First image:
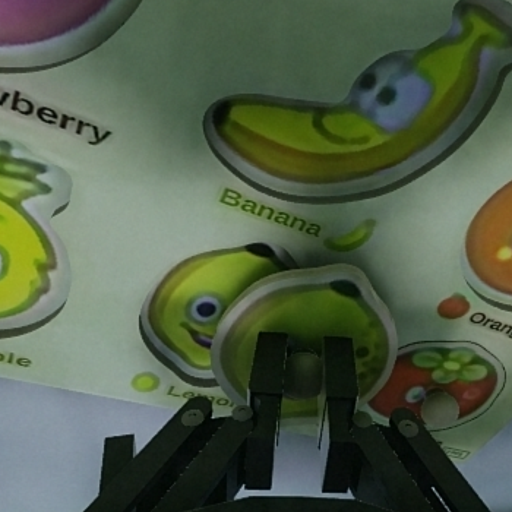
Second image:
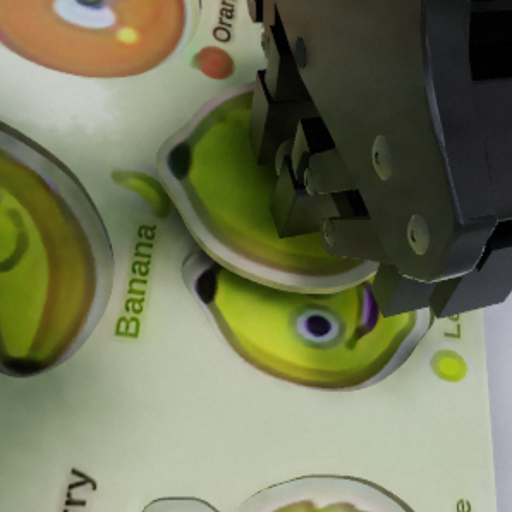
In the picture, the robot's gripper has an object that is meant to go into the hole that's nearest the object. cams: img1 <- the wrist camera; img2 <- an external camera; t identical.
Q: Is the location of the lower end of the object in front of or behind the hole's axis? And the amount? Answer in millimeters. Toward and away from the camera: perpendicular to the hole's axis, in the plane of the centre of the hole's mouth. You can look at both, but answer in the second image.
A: 13.6 mm behind
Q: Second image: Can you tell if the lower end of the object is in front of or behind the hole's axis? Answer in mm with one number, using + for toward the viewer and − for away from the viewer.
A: -13.6
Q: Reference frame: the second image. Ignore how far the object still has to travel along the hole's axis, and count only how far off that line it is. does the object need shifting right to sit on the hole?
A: yes
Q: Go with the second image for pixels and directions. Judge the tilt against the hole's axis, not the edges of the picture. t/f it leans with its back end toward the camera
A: true
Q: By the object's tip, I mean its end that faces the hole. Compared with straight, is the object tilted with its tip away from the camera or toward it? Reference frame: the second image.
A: It's tilted with its tip away from the camera.
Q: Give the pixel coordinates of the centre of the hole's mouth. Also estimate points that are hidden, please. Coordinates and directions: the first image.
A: (234, 323)
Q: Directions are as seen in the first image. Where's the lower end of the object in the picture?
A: (305, 348)
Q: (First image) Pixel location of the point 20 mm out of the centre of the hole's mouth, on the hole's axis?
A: (233, 379)
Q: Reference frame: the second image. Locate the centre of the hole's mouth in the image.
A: (318, 286)
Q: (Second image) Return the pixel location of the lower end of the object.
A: (298, 188)
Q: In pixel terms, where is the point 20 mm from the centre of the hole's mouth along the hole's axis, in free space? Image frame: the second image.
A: (344, 241)
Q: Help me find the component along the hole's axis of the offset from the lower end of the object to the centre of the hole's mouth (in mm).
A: 11.2
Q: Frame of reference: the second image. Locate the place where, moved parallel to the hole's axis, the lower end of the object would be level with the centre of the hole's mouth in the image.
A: (287, 216)
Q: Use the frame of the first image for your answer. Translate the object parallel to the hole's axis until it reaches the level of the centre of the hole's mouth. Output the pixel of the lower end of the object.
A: (301, 319)
